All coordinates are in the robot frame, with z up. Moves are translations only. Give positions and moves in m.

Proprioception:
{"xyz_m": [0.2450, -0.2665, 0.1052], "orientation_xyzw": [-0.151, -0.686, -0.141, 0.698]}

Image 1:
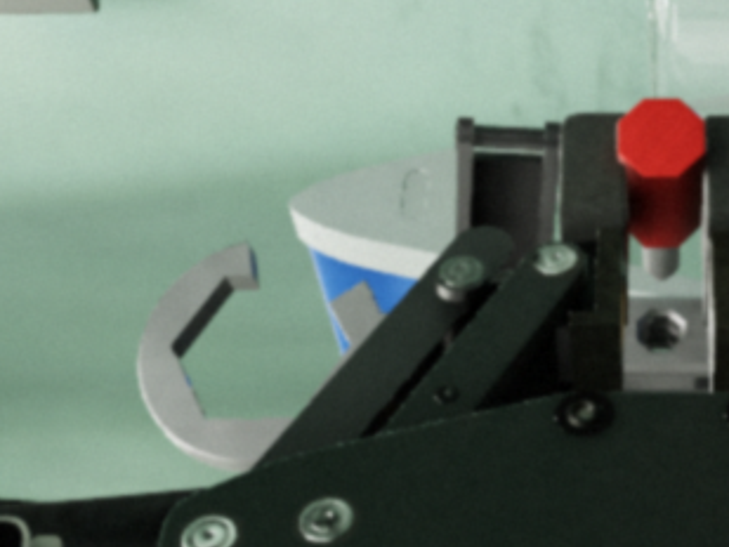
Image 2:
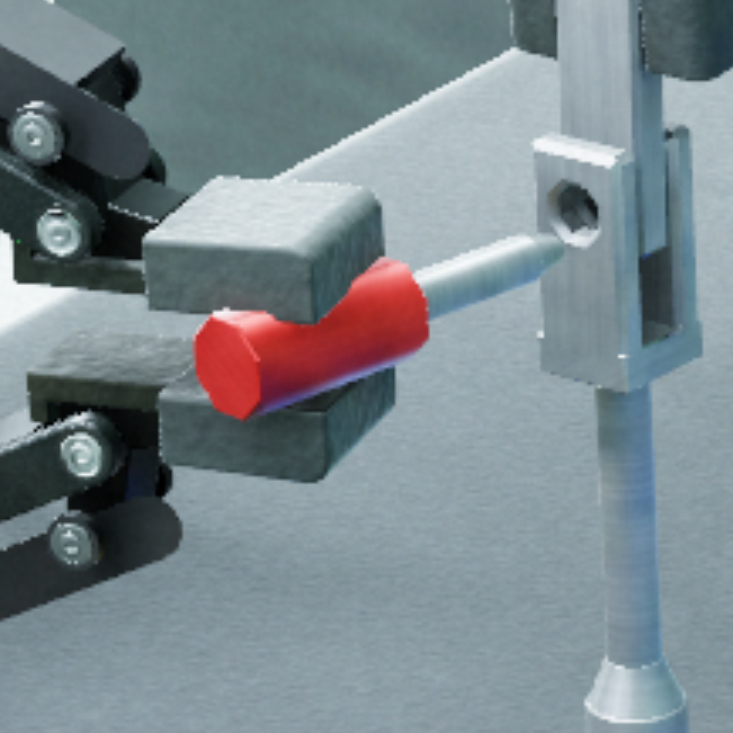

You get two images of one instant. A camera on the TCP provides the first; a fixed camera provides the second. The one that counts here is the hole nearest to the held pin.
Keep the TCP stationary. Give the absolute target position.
[0.2450, -0.2665, 0.1052]
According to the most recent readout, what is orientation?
[-0.151, -0.686, -0.141, 0.698]
